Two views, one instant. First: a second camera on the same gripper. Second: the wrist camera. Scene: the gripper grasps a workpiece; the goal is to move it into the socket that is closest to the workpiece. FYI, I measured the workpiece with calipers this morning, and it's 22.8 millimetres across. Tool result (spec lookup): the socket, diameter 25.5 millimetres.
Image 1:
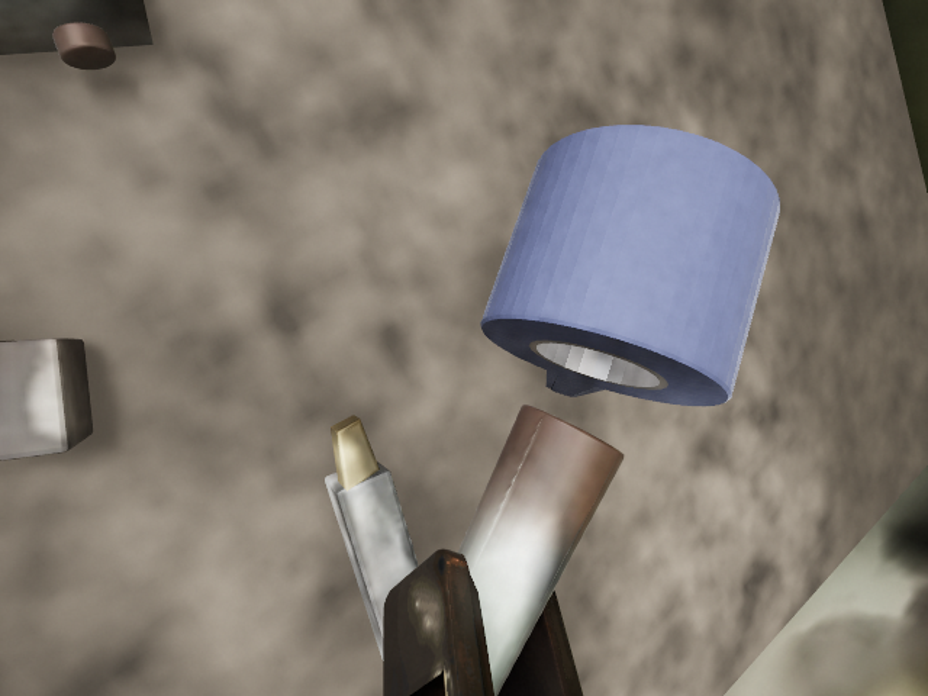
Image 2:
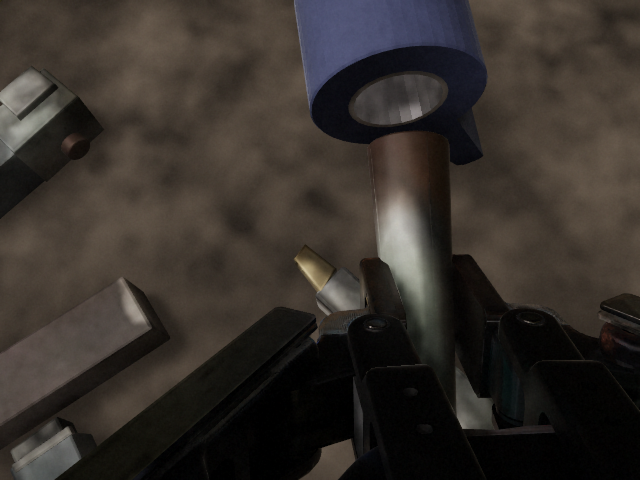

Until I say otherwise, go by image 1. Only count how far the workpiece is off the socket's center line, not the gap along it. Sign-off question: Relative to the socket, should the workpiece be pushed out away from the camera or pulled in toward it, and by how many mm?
In toward the camera, 1 mm

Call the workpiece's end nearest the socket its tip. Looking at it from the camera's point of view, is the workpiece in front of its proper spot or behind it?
behind

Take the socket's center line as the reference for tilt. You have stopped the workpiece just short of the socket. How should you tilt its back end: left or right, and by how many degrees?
Right, 8.6°

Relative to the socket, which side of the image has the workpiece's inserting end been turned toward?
Right

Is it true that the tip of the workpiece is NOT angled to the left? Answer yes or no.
yes

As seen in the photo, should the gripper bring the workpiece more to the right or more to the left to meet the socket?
It should bring it more to the right.

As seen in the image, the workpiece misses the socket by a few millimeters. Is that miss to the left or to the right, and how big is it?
To the left, 1 mm

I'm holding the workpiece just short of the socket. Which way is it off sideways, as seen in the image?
Left.
